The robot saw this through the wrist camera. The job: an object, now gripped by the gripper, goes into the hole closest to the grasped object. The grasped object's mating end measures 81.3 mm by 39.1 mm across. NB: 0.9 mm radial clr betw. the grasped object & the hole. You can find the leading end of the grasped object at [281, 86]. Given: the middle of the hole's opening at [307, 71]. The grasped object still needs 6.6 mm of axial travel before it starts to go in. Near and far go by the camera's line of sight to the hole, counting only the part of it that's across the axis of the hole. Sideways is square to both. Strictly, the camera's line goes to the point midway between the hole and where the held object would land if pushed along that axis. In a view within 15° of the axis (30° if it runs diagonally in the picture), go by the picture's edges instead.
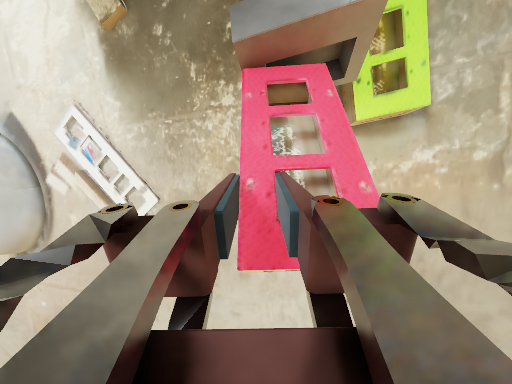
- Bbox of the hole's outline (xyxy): [264, 36, 357, 96]
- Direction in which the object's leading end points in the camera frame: [-0.02, -0.89, 0.46]
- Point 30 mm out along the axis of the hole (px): [312, 94]
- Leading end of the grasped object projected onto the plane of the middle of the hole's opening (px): [281, 81]
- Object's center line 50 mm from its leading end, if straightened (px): [288, 125]

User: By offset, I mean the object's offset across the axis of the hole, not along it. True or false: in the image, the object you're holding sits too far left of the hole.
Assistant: True

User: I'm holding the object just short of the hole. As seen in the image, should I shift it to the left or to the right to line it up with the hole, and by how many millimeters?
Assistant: To the right, 27.7 mm

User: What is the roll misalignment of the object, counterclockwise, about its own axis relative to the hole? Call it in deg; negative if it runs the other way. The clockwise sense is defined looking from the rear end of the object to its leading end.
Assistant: -11

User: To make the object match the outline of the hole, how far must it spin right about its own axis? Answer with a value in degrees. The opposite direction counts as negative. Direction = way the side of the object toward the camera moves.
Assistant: -11

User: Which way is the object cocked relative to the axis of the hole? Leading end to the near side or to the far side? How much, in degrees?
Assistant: Far side, 12 degrees

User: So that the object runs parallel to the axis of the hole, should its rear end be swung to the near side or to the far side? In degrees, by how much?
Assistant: Far side, 12 degrees

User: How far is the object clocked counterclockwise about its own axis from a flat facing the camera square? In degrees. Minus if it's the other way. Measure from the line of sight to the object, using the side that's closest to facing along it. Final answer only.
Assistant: -14
